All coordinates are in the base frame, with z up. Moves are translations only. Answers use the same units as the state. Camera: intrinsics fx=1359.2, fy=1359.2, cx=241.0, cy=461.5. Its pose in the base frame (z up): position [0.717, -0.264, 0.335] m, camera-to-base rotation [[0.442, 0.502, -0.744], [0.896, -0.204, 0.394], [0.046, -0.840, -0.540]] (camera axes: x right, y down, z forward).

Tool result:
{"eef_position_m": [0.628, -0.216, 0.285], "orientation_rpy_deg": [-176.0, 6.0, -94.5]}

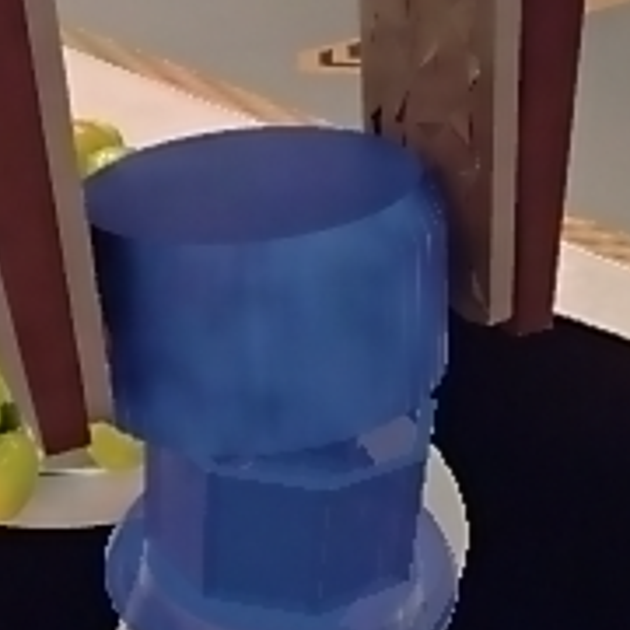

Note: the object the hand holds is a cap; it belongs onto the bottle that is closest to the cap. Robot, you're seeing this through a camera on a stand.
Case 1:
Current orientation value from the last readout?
[-176.0, 6.0, -94.5]
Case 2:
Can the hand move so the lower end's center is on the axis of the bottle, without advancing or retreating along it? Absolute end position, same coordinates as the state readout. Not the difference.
[0.630, -0.214, 0.285]
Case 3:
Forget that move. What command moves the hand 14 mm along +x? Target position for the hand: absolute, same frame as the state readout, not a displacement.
[0.642, -0.216, 0.285]
